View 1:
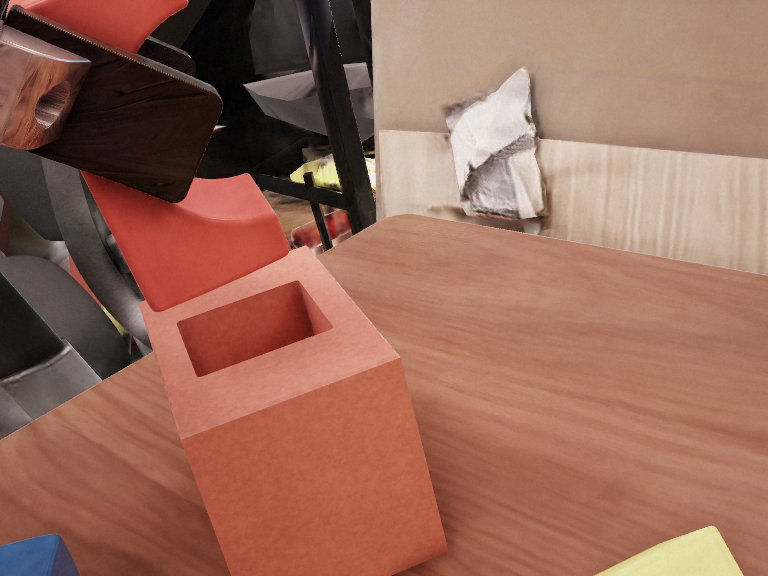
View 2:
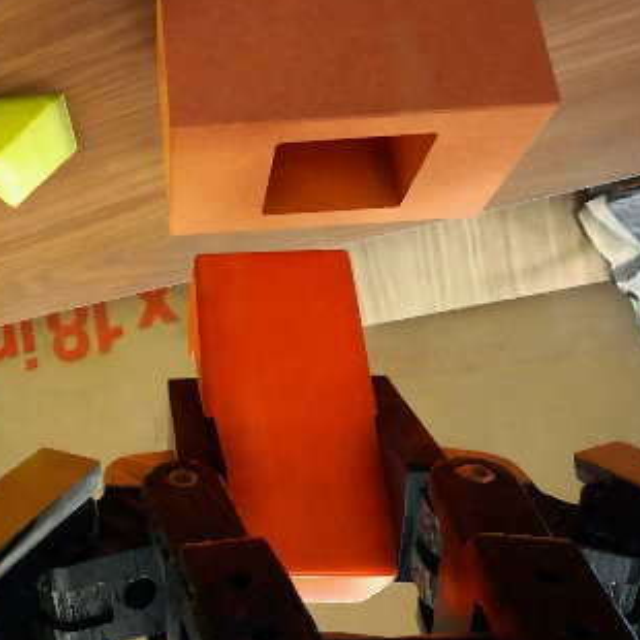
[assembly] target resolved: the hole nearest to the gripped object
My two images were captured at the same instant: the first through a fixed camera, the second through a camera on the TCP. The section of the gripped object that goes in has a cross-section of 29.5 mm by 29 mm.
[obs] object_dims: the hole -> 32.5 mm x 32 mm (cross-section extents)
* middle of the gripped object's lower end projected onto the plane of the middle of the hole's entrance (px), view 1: (249, 369)
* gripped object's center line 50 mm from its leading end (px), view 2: (289, 532)
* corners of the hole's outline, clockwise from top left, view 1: (175, 322), (298, 279), (334, 328), (197, 378)
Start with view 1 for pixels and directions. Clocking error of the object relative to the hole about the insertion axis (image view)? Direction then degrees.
CW 2 deg
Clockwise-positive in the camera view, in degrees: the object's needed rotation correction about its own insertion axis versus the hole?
-2°
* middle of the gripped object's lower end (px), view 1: (214, 260)
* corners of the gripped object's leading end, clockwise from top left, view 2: (193, 250), (349, 245), (320, 314), (185, 318)
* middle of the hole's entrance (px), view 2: (342, 177)
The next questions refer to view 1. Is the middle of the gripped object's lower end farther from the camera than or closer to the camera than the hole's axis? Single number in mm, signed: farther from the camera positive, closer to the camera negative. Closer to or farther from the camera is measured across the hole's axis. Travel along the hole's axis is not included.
-21.0
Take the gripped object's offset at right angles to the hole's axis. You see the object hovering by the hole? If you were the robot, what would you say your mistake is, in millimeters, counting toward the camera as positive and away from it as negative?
+21.0 mm
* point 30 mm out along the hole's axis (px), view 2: (362, 305)
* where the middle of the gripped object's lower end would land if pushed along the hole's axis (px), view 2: (249, 171)
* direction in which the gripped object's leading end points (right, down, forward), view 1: [0.31, 0.84, 0.45]
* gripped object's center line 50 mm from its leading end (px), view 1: (107, 27)
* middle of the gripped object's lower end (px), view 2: (261, 284)
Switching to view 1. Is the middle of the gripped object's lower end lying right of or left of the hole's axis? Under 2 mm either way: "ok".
left
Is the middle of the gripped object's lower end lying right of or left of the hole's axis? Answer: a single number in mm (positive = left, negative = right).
3.5
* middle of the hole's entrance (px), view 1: (251, 325)
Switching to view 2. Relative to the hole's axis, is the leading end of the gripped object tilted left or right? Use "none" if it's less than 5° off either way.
none
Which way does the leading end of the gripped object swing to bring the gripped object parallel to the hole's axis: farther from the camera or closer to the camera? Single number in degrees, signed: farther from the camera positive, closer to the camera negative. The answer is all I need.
-6
